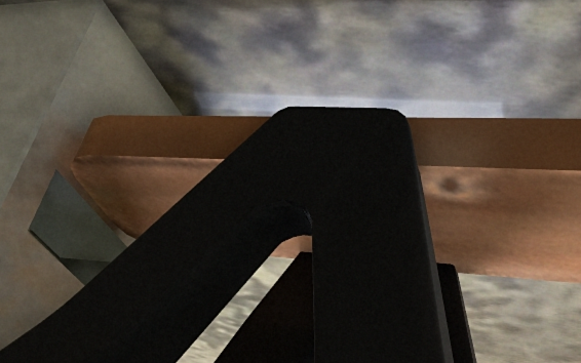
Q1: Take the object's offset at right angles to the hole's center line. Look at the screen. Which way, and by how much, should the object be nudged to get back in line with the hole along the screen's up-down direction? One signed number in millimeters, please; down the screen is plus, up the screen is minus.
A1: +9 mm
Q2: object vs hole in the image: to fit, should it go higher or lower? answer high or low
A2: low
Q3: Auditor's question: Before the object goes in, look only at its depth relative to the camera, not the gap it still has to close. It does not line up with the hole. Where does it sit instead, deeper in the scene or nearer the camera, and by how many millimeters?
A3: Deeper in the scene, 2 mm
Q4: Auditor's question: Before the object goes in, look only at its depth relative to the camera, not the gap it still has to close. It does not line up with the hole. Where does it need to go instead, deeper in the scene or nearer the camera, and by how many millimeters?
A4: Nearer the camera, 2 mm
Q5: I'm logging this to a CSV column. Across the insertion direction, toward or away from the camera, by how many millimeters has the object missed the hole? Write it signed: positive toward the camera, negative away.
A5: -2
